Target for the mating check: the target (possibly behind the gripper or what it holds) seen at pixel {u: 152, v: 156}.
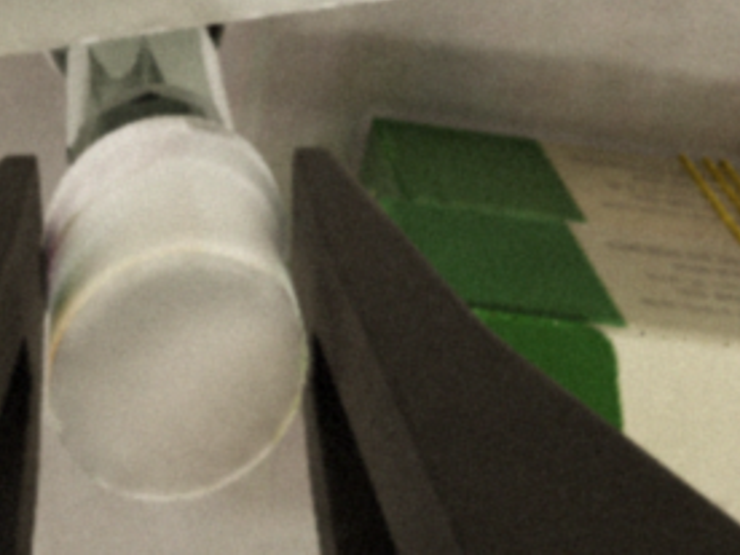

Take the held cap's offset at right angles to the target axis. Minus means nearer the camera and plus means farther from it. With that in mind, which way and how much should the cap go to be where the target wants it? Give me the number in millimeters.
+2.0 mm

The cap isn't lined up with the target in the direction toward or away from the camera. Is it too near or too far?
Too near

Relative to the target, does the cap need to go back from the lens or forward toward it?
Back from the lens, 2.0 mm.

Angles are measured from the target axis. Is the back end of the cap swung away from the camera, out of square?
No

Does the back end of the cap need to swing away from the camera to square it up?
Yes

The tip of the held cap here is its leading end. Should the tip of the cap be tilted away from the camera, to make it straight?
No
